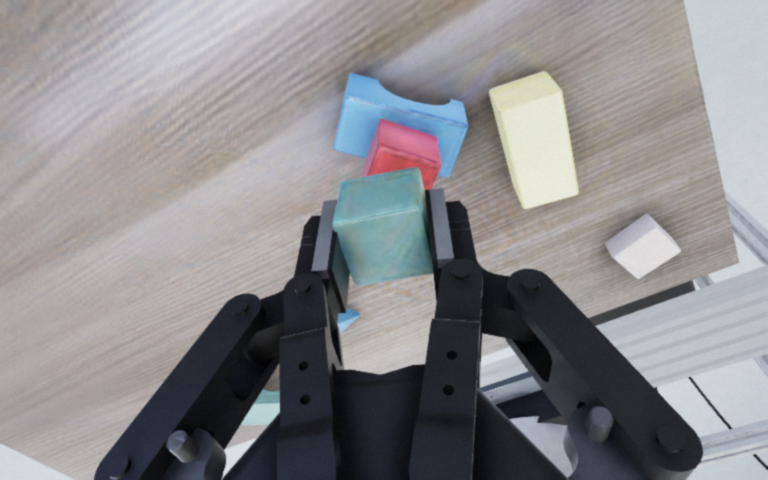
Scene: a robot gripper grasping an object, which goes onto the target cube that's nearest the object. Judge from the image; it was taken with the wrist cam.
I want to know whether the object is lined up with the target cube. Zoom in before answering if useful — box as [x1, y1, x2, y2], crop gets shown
[300, 50, 550, 300]
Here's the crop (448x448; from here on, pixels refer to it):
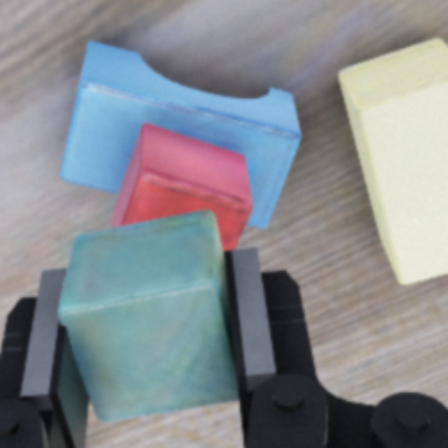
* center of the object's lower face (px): (158, 277)
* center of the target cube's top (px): (178, 239)
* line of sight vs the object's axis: 33°
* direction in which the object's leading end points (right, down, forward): [0.03, -0.60, 0.80]
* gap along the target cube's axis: 26.5 mm
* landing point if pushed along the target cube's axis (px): (158, 217)

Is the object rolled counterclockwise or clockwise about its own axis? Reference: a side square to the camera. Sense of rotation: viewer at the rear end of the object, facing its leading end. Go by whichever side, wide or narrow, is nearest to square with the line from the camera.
counterclockwise

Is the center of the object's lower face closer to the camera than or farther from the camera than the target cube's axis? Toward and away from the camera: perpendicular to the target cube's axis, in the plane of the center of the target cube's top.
closer

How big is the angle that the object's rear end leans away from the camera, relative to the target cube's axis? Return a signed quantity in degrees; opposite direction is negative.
0

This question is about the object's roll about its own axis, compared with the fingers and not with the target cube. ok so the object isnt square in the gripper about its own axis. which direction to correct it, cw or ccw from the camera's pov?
cw

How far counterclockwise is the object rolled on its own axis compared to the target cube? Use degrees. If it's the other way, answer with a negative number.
+33

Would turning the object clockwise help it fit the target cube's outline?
Yes.

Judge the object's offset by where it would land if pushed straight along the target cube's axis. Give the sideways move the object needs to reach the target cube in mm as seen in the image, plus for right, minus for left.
+4.8 mm

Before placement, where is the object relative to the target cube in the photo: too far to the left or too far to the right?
It's too far to the left.
